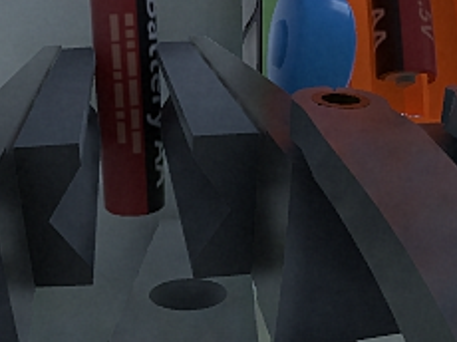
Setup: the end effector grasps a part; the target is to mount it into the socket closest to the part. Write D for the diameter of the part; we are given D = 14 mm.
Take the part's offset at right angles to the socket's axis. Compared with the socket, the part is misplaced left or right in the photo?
Left

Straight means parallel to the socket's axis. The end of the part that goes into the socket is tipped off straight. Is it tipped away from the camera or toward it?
away
